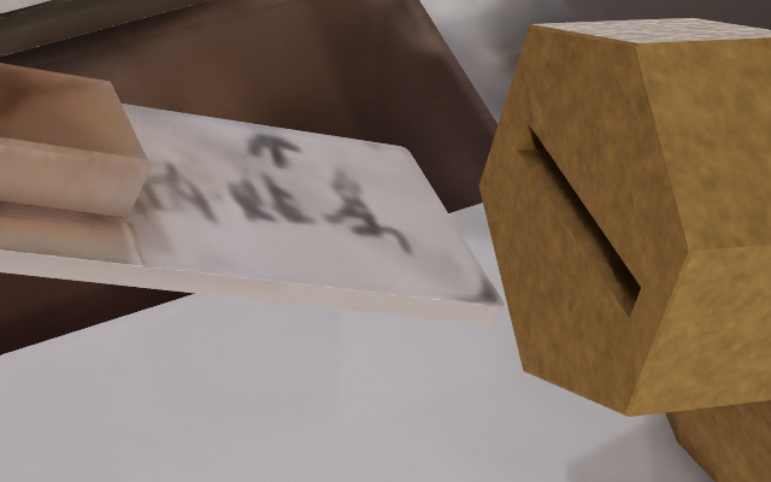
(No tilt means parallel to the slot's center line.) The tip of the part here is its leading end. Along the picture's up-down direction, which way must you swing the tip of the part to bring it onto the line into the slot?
Upward
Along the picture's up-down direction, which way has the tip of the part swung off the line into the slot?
Downward
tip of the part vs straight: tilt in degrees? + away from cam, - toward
+8°
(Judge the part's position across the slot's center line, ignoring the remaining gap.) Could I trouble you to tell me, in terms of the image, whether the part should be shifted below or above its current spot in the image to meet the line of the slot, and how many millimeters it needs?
Above, 1.9 mm
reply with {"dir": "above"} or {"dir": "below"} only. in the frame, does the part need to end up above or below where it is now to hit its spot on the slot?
{"dir": "above"}
